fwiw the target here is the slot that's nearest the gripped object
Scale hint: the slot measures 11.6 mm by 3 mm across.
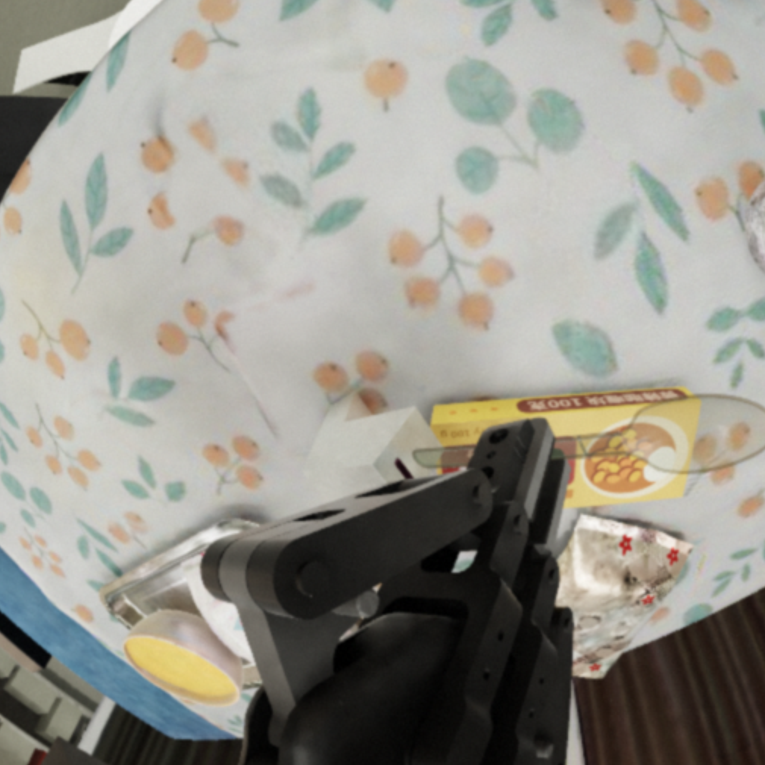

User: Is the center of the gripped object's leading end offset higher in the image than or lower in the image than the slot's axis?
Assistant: higher

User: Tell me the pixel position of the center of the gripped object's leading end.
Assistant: (414, 459)

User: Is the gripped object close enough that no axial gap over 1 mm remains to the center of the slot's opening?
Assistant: yes

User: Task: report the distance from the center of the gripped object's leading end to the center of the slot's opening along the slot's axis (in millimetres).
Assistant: 0.2

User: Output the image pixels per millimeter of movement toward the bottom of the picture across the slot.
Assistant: 2.5

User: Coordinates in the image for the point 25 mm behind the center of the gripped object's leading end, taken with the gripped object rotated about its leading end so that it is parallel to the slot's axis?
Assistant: (462, 454)

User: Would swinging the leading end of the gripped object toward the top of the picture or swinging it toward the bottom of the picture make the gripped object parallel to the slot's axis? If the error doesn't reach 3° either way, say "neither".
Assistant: neither

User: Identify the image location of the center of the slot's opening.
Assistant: (405, 472)

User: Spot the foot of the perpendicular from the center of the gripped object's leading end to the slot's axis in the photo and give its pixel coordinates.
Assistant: (405, 472)

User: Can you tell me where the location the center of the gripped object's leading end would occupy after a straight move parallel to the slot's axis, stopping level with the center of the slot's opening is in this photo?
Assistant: (414, 459)

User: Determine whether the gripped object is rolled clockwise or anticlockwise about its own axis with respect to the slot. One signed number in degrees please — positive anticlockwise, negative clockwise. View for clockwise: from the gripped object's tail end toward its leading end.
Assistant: 3

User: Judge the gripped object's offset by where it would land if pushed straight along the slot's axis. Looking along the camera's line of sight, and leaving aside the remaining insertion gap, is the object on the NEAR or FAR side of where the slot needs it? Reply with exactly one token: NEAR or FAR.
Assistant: FAR

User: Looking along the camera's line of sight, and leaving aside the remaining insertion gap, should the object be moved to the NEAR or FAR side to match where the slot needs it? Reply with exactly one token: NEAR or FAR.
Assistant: NEAR

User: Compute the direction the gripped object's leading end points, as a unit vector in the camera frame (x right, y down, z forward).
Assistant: [-0.68, 0.09, 0.72]
